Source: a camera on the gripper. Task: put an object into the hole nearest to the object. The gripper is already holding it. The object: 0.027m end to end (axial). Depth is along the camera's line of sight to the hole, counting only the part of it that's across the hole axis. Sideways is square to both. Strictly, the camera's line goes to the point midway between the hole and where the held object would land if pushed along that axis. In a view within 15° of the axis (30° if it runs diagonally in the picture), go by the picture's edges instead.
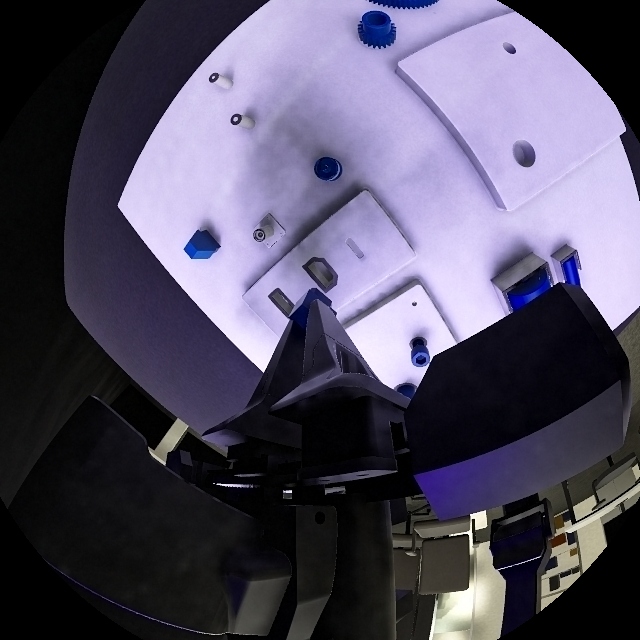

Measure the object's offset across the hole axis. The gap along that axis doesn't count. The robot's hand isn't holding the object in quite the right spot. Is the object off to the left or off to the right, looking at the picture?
It's off to the right.
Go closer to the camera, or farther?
Closer.
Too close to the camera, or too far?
Too far.
